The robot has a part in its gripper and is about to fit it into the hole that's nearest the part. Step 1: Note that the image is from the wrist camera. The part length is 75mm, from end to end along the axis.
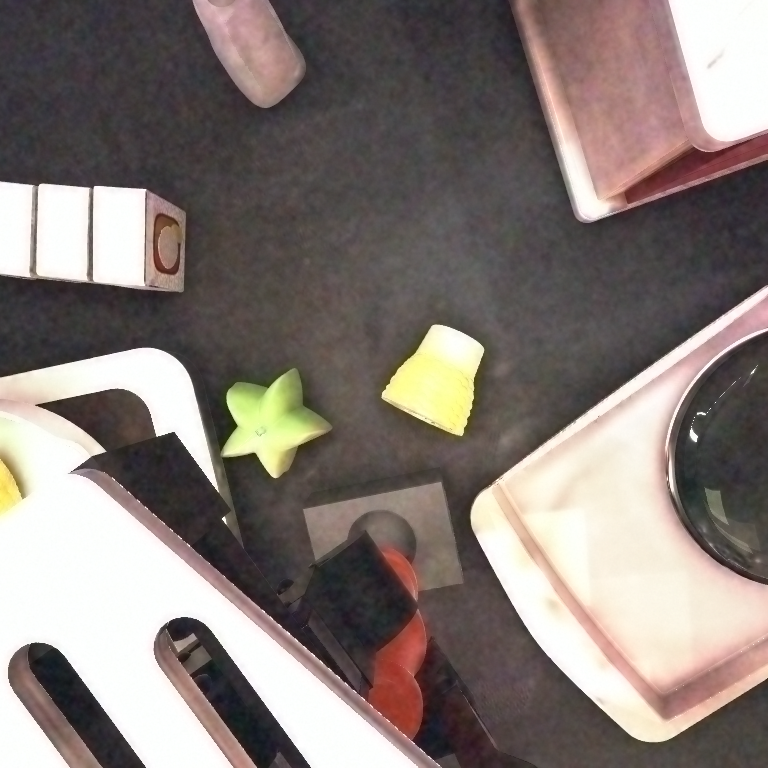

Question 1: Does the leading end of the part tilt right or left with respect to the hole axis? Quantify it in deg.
3° left

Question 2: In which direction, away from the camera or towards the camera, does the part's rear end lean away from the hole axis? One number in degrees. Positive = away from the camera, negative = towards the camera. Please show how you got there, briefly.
If it were straight, the part would be seen about 27° from end-on
It's seen about 23° from end-on
Its rear end leans 27 - 23 = 4° towards the camera, so its leading end points away from the camera
Final answer: -4
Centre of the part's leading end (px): (377, 584)
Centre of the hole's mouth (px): (381, 544)
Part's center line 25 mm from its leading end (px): (377, 615)
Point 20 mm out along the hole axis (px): (378, 564)
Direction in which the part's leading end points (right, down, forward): [-0.01, -0.04, 1.00]
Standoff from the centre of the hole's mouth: 35.0 mm
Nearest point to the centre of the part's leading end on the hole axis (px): (376, 583)
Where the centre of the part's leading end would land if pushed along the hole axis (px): (382, 545)
